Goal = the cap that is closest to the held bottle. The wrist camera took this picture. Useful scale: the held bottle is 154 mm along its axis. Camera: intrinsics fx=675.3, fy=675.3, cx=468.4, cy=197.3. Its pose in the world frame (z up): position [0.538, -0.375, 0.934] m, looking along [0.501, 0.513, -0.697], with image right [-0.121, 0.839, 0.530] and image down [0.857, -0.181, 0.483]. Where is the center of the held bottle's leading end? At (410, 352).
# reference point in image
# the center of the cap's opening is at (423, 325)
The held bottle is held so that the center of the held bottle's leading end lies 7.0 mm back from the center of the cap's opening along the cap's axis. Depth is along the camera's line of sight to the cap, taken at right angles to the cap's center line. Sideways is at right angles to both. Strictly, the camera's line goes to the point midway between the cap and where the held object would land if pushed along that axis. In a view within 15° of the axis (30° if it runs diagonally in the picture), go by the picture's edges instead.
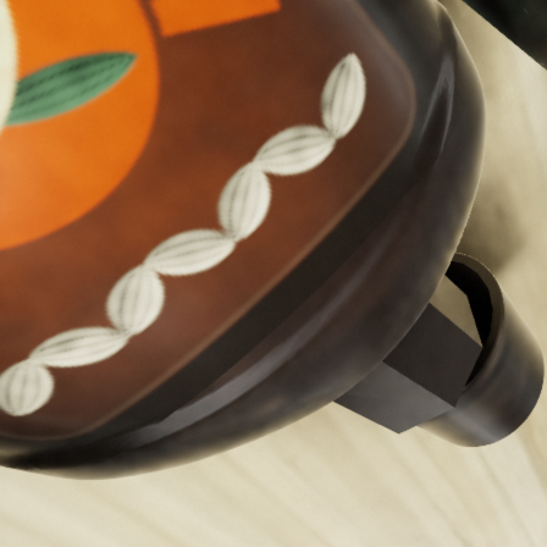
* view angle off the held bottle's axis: 36.9 degrees
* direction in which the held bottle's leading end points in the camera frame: [0.43, 0.51, 0.74]
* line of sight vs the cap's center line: 39.1 degrees
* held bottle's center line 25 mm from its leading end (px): (321, 290)
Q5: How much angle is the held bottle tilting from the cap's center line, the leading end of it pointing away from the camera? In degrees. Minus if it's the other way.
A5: 1.8
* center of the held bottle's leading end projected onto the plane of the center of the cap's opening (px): (430, 368)
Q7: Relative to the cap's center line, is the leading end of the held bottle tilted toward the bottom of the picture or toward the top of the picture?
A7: up
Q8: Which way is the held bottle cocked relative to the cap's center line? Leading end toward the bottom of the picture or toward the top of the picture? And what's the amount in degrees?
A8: 2.6 degrees up
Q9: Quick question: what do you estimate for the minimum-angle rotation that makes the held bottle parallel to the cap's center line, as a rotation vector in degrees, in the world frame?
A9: [1, -2, -2]
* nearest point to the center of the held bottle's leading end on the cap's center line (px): (404, 309)
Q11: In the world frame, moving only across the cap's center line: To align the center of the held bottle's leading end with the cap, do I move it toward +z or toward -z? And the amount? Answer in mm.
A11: 8.0 mm -z
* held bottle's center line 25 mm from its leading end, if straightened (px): (323, 281)
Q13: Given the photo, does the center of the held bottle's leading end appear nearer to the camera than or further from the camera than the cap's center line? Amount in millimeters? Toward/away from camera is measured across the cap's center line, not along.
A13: 7.3 mm nearer
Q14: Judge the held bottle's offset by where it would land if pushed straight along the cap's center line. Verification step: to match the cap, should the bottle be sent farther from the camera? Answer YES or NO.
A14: YES
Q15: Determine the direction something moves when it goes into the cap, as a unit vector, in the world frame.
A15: [0.79, 0.62, 0.00]
